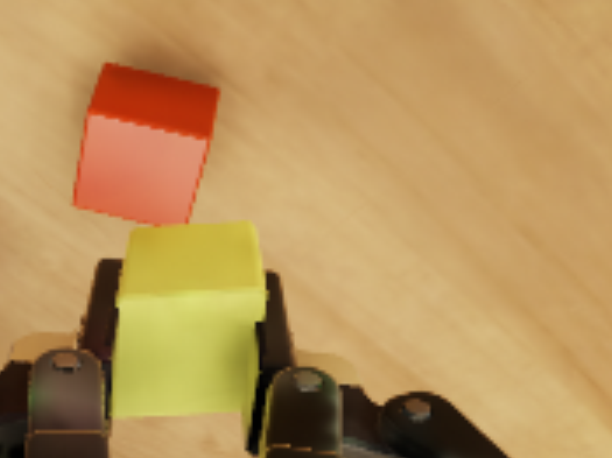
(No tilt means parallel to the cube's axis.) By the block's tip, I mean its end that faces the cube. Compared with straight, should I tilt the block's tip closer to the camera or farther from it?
Closer to the camera.

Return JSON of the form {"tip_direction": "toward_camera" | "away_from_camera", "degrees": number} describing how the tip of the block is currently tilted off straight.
{"tip_direction": "away_from_camera", "degrees": 16}

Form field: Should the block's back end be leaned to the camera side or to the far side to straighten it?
The back end should be leaned 16° to the far side.

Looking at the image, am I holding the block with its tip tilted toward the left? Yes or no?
Yes

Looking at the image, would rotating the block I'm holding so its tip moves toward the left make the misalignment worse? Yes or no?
Yes

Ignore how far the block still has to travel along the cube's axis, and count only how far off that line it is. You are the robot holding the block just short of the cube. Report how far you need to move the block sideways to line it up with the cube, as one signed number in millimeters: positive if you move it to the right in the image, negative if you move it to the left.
-17.1 mm
